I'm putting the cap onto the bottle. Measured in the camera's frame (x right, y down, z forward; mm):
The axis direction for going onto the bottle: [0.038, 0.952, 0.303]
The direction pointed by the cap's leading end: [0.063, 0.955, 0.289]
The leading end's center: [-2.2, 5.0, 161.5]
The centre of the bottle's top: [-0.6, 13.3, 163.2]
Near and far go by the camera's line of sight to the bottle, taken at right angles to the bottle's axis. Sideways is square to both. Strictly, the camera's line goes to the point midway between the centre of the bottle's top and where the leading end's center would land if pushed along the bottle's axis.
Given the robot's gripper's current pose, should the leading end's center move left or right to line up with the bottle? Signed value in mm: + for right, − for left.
1

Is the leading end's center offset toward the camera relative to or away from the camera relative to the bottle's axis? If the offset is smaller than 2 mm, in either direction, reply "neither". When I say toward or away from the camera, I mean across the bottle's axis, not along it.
neither

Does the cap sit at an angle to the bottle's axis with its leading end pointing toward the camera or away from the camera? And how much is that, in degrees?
toward, 1 degree

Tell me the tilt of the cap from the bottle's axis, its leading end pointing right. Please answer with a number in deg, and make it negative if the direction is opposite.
1
